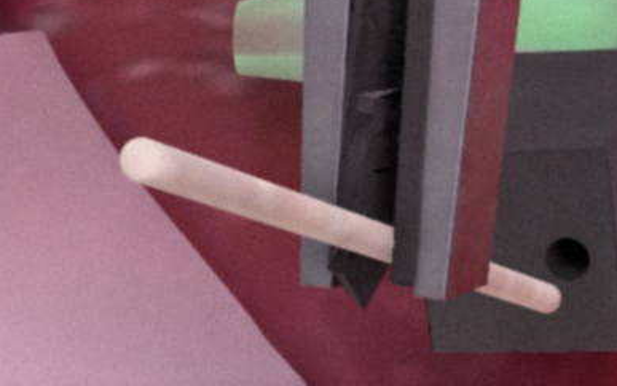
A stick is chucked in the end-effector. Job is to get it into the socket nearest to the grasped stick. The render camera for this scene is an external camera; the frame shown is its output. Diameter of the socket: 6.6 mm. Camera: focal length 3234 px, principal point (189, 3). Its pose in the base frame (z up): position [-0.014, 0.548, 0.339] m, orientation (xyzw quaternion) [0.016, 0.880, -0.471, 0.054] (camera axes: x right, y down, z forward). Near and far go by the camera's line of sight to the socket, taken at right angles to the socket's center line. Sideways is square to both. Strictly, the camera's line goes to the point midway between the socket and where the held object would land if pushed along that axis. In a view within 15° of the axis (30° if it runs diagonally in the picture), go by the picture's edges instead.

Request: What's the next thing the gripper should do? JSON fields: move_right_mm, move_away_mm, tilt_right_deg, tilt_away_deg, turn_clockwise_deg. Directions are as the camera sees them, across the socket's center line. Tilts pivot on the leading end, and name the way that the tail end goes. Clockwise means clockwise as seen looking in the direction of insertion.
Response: {"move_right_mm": -0.2, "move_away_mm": -0.2, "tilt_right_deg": 13, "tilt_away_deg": 22, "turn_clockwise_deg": 0}

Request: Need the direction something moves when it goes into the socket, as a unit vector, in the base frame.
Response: [-0.25, -0.92, -0.30]

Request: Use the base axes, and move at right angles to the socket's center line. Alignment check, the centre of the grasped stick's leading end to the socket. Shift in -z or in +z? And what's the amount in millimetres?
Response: 0 mm

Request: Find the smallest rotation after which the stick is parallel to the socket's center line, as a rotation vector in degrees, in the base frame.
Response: [-25, 6, 2]
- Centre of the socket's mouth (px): (567, 259)
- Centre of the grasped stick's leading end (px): (547, 298)
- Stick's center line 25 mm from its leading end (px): (508, 285)
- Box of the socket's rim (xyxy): [545, 238, 589, 280]
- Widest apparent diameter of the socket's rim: 46 px
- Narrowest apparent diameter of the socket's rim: 41 px
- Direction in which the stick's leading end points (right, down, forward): [0.32, 0.16, 0.94]
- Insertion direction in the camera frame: [0.30, -0.28, 0.91]
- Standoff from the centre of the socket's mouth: 15 mm
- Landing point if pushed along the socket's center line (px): (568, 261)
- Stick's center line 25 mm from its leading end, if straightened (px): (510, 365)
